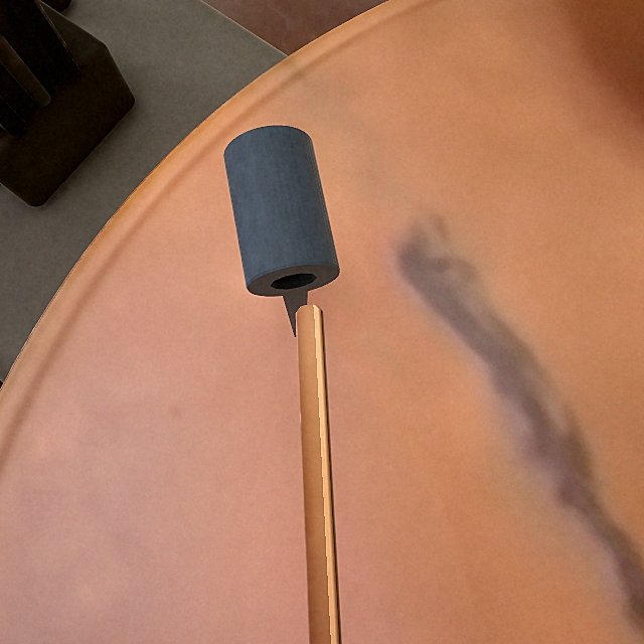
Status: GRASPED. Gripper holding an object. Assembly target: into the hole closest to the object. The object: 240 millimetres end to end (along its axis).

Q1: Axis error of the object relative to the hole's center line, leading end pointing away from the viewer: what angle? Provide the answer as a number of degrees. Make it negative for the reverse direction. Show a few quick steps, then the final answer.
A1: If it were straight, the object would be seen about 76° from end-on
It's seen about 70° from end-on
Its back end leans 76 - 70 = 6° toward the viewer, so its leading end points away from the viewer
So: 6
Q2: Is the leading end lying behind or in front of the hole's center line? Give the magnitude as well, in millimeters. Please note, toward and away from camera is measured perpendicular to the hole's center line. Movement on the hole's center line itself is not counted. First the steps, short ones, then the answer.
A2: Leading end at [309, 308], hole at [293, 281]
Gap along the axis ≈ 8.3 mm
Pushed straight in, it lands at [301, 270]
Its miss has a component of 9.4 px toward the viewer
Scale that way ≈ 1.39 px/mm
Offset = 9.4 / 1.39 = 6.8 mm
So: 6.8 mm in front
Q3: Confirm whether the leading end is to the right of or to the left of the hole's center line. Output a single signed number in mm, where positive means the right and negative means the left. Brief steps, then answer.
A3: Leading end at [309, 308], hole at [293, 281]
Gap along the axis ≈ 8.3 mm
Pushed straight in, it lands at [301, 270]
Its miss has a component of 9.9 px to the right
Scale that way ≈ 4.62 px/mm
Offset = 9.9 / 4.62 = 2.1 mm
So: 2.1
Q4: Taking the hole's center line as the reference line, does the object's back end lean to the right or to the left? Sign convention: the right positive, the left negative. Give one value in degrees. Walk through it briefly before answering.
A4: Leading end at [309, 308]
50 mm back along its center line: [322, 576]
If it were straight, that would be at [360, 564]
The difference has a component of 38.8 px to the left
At about 5.55 px/mm, that's 38.8 / 5.55 = 7.0 mm
Its back end leans asin(7.0 / 50) = 8° that way, so its leading end points to the right
So: -8
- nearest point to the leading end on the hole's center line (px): [300, 317]
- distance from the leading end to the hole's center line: 7.1 mm
